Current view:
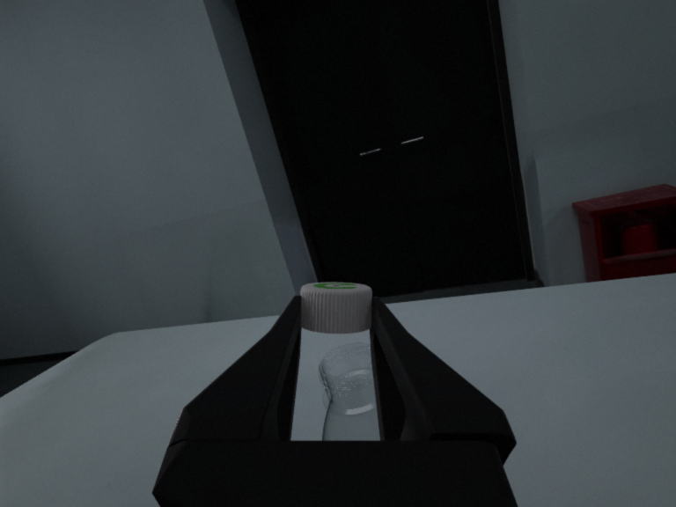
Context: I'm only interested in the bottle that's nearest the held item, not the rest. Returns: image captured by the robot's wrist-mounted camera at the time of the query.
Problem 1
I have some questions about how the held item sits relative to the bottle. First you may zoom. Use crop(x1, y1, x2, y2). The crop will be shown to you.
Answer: crop(270, 270, 400, 400)
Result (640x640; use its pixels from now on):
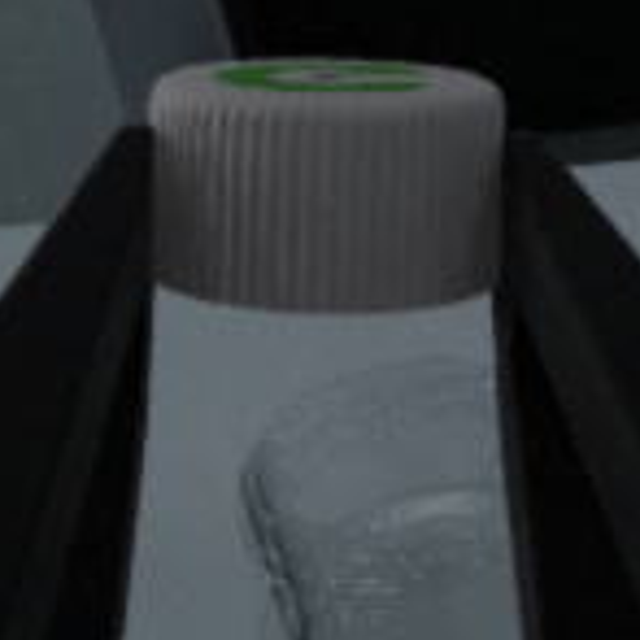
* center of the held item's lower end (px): (324, 268)
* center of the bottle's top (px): (384, 438)
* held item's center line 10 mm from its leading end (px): (326, 156)
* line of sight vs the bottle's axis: 59 deg
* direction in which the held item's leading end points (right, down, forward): [-0.02, 1.00, 0.03]
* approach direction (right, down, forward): [0.26, 0.93, 0.25]
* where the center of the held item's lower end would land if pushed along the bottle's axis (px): (374, 439)
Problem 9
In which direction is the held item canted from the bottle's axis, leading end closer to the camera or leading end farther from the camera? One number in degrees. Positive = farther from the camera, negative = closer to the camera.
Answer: -11
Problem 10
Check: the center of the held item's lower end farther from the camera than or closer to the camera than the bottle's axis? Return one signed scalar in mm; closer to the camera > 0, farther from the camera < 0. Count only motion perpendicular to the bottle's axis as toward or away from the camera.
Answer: -0.2
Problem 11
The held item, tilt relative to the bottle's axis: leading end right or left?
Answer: left
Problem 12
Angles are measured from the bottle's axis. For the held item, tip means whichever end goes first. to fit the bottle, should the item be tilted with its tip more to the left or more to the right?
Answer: right
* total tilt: 21 deg
